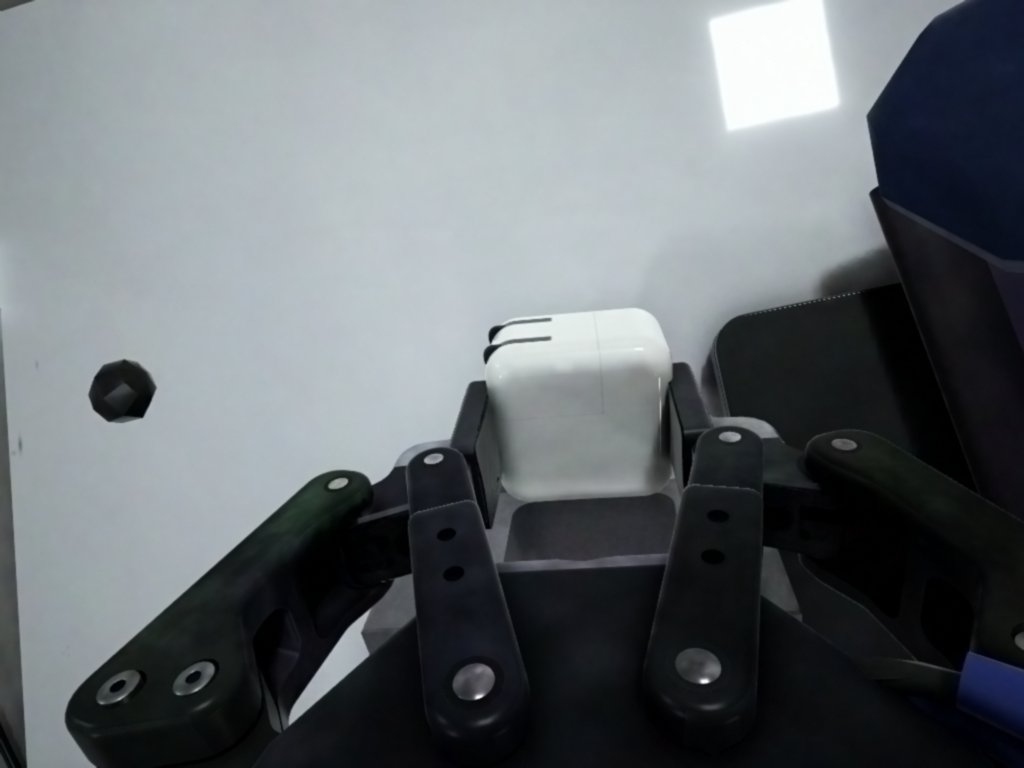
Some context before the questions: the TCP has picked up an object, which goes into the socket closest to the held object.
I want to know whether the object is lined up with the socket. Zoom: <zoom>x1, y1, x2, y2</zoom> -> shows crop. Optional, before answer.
<zoom>330, 270, 730, 670</zoom>
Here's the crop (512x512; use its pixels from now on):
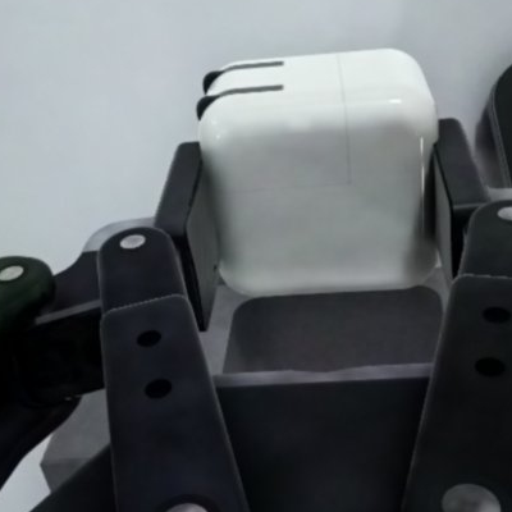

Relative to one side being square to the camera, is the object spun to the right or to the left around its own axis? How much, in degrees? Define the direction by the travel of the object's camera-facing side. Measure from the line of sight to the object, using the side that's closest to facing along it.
0°

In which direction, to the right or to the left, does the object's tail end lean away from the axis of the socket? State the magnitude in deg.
Right, 4°

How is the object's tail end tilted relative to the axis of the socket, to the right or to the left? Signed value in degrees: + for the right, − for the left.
4

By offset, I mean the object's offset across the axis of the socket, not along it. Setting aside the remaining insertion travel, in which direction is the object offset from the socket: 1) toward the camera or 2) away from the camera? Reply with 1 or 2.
2

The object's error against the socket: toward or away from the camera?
Away

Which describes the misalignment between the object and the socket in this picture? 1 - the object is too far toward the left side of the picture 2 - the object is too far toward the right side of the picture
2

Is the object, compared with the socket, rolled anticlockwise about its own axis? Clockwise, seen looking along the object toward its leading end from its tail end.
Yes

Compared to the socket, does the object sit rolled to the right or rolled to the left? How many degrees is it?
Right, 3°

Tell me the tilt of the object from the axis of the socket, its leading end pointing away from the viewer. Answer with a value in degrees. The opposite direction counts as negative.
1

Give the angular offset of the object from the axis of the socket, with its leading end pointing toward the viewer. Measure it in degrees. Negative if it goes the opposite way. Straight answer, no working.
-1

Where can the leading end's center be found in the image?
x=327, y=263

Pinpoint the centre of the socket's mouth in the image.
x=334, y=334

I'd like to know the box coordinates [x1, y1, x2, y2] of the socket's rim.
[218, 283, 455, 391]

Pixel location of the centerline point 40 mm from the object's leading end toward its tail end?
x=314, y=97

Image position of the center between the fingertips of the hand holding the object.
x=321, y=172

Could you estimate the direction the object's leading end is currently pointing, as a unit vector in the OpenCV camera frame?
[0.12, 0.89, 0.45]

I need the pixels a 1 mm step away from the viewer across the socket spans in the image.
3.0

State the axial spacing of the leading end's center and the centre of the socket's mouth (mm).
12.4 mm

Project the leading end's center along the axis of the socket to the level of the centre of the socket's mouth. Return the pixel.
x=334, y=307
